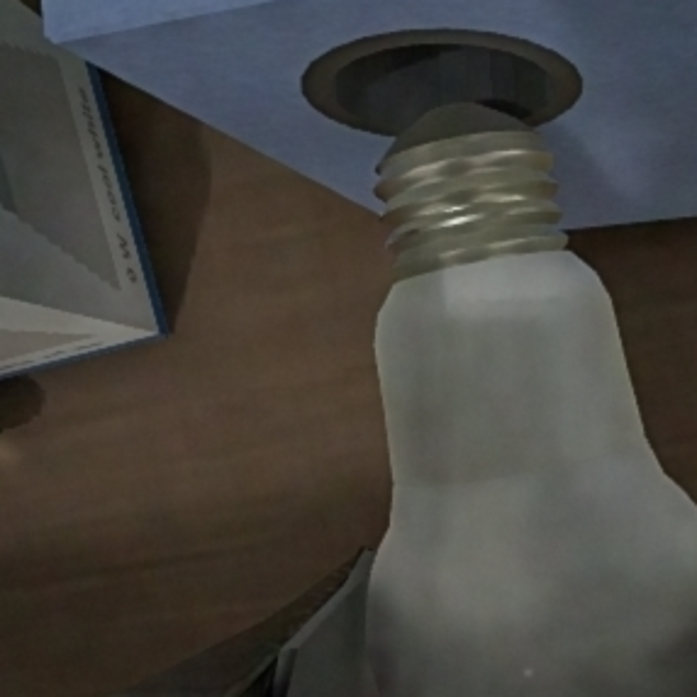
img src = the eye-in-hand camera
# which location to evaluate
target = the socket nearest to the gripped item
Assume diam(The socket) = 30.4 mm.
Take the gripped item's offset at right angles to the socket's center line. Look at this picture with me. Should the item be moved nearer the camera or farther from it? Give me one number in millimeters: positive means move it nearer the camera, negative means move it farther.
+1.6 mm

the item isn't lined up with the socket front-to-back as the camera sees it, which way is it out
back, away from the camera

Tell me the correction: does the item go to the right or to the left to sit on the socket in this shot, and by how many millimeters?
To the left, 0.9 millimeters

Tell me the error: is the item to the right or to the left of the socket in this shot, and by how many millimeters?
To the right, 0.9 millimeters

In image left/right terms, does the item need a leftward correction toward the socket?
Yes

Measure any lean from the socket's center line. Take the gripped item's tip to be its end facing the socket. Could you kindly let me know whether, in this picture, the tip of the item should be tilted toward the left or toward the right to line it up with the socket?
The tip should be tilted toward the right.

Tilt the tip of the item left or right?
Right

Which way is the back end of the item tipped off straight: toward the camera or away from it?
The back end is tipped away from the camera.

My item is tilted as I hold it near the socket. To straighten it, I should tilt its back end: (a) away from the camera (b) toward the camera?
b

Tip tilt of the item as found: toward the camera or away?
As found, the tip is tilted 6° toward the camera.
